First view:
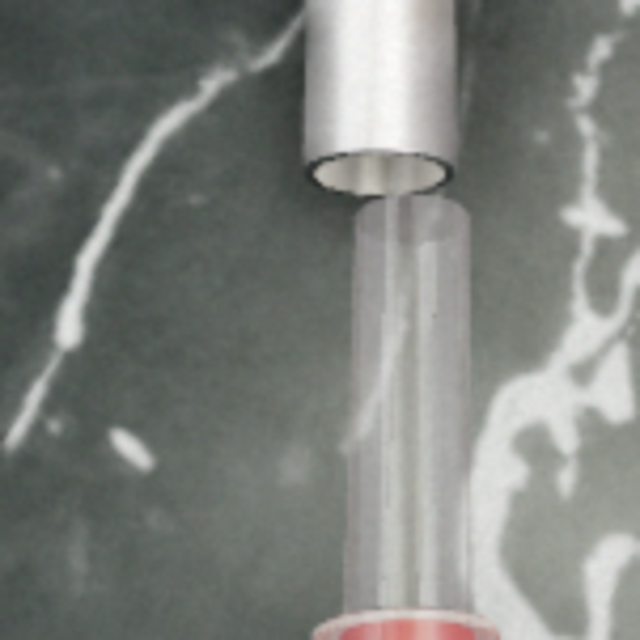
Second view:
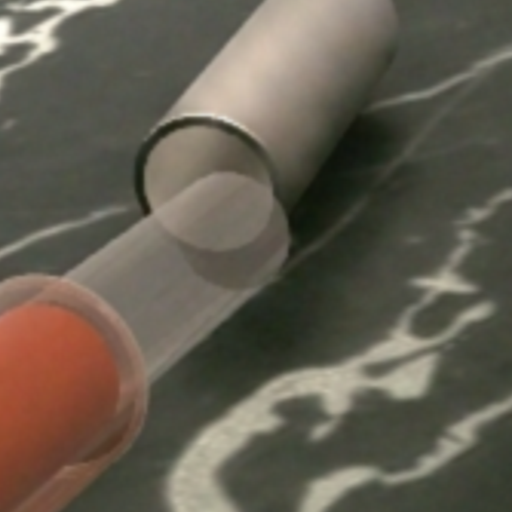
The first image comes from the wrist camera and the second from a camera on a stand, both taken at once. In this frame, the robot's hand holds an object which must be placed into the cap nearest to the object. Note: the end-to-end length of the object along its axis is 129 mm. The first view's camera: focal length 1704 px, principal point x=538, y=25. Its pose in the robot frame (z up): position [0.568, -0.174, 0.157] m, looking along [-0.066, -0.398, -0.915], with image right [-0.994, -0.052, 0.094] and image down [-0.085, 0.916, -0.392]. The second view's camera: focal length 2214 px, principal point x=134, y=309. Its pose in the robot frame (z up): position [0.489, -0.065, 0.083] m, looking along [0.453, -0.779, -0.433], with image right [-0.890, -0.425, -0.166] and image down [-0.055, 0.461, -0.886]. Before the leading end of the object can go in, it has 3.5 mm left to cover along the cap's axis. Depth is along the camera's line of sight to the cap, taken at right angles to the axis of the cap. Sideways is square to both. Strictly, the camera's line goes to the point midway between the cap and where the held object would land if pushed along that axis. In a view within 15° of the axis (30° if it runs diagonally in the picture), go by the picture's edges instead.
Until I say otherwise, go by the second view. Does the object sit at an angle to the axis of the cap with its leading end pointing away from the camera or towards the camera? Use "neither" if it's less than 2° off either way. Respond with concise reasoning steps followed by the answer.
Leading end at x=231, y=231
30 mm back along its center line: x=89, y=345
If it were straight, that would be at x=104, y=407
The difference has a component of 37.0 px towards the camera
At about 10.7 px/mm, that's 37.0 / 10.7 = 3.5 mm
Its tail end leans asin(3.5 / 30) = 7° that way, so its leading end points away from the camera
So: Away

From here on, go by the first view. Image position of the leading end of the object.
x=412, y=219

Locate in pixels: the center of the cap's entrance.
x=380, y=174

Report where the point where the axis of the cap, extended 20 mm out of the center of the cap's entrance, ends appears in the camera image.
x=378, y=394

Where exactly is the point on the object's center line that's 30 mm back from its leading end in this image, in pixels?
x=408, y=547

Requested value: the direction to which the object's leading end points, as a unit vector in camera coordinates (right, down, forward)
[-0.03, -0.84, 0.54]

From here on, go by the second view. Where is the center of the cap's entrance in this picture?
x=208, y=189

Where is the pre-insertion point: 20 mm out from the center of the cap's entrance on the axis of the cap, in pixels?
x=126, y=295

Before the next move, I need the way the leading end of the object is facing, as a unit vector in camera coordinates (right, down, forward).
[0.39, -0.31, 0.87]

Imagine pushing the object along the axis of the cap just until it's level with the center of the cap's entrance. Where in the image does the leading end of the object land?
x=244, y=213

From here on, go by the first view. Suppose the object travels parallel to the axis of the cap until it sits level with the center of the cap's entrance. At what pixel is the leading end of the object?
x=412, y=182

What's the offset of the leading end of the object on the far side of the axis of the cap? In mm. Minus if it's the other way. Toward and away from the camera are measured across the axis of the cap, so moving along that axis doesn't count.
+2.4

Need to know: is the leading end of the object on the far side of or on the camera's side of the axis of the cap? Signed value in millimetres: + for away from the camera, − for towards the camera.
+2.4

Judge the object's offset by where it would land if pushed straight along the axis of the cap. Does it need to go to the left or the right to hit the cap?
left
